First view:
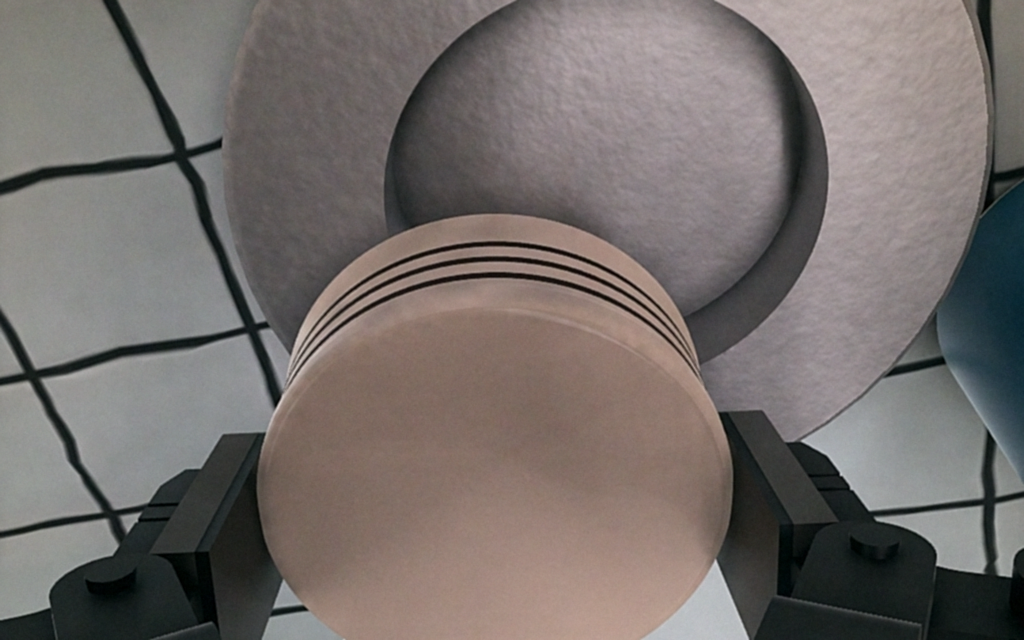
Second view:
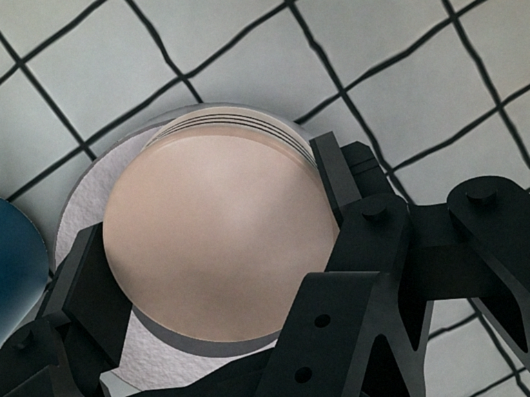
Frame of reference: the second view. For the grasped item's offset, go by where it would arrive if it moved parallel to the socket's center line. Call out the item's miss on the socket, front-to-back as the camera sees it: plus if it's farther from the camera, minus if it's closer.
-32 mm

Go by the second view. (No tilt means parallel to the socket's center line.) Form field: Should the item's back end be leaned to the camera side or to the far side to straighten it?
The back end should be leaned 3° to the camera side.
